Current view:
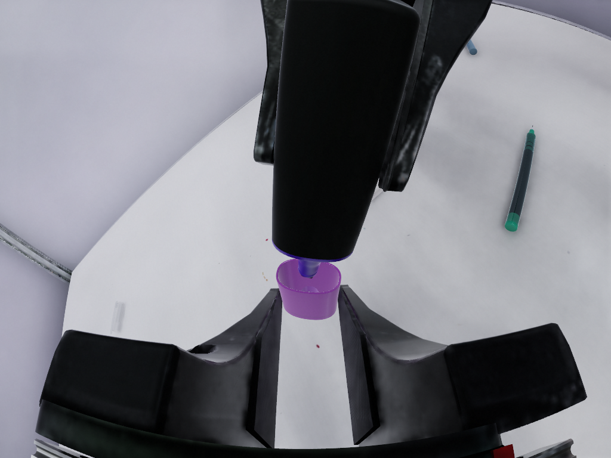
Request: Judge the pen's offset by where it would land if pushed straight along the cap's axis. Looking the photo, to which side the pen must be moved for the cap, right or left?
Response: Right
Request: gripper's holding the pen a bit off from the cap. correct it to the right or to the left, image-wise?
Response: to the right
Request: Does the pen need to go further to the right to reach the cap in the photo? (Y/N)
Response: Y
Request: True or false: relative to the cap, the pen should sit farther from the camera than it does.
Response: True
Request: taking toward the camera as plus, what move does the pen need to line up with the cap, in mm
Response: -2 mm
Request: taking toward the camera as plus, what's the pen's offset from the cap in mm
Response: +2 mm
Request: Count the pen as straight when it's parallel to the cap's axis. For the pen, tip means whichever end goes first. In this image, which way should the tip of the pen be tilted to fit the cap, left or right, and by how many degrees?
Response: Right, 6.8 degrees
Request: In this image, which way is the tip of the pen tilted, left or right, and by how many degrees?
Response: Left, 6.8 degrees
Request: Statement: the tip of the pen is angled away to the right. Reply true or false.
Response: false
